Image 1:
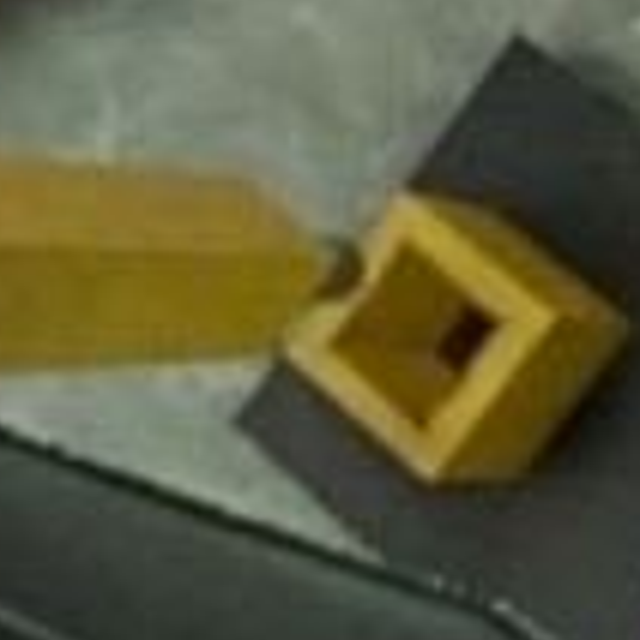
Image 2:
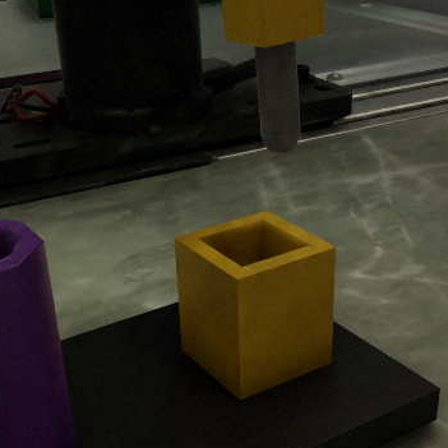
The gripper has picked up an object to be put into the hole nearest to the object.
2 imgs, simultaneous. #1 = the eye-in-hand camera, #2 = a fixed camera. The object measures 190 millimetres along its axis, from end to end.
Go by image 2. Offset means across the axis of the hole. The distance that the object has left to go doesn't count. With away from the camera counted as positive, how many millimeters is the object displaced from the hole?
-2.4 mm

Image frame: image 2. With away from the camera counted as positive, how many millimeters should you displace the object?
2.4 mm

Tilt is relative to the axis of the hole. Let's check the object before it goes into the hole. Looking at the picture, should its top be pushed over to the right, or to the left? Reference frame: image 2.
Right

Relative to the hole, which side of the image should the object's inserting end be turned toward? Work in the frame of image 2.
Left

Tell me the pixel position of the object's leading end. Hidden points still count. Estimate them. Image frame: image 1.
[345, 269]

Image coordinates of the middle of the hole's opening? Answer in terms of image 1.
[416, 334]

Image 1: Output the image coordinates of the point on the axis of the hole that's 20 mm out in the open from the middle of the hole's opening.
[346, 327]

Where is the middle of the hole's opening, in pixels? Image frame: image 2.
[253, 241]

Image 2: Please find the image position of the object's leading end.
[281, 149]

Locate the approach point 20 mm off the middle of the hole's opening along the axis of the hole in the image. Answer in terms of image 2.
[251, 154]

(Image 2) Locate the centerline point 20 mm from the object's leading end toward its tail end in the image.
[275, 48]

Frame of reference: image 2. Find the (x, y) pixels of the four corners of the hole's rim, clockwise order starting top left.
[201, 238], [262, 220], [307, 244], [242, 265]

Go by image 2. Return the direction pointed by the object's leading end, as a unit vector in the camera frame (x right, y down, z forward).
[0.10, 0.87, 0.49]

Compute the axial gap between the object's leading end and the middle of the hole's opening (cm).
2.17 cm

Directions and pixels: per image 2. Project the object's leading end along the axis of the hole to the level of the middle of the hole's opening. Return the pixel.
[281, 245]

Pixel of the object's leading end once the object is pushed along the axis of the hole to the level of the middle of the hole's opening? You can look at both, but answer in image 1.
[420, 281]

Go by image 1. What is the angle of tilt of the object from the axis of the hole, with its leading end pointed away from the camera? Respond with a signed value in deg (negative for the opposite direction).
1
